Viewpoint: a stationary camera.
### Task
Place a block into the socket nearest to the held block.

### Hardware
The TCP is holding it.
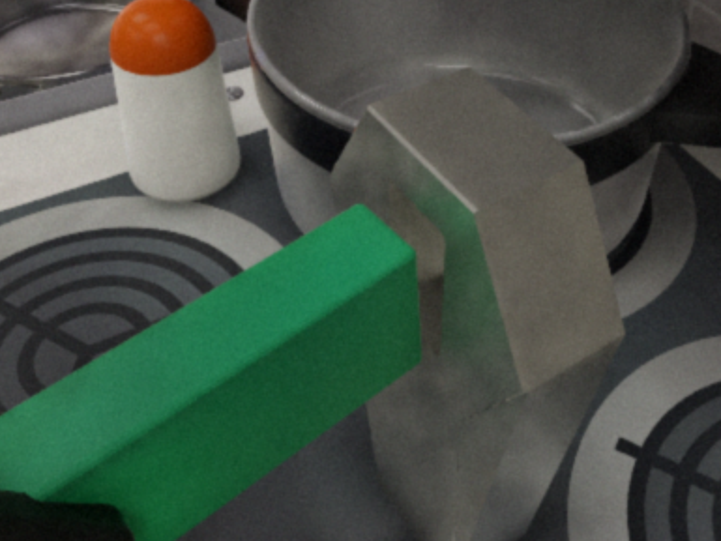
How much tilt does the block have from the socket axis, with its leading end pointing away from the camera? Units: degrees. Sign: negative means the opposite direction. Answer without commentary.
0
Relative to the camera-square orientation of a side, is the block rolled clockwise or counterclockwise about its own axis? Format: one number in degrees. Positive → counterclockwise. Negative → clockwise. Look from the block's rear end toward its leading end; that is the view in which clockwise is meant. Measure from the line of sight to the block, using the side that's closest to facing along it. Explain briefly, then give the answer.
Across its leading end, its midline runs from [367, 256] to [423, 309]
Square to the camera, that would run from [370, 244] to [419, 320]
So it's rolled about 34° counterclockwise
Answer: 34
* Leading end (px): [394, 282]
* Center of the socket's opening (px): [415, 271]
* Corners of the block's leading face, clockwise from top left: [360, 197], [420, 250], [426, 362], [372, 309]
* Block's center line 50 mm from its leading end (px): [107, 472]
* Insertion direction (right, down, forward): [0.81, -0.34, 0.48]
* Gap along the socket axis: 4.1 mm
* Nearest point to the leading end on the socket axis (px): [394, 282]
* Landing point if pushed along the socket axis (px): [415, 272]
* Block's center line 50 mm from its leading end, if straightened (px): [87, 433]
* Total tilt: 7°
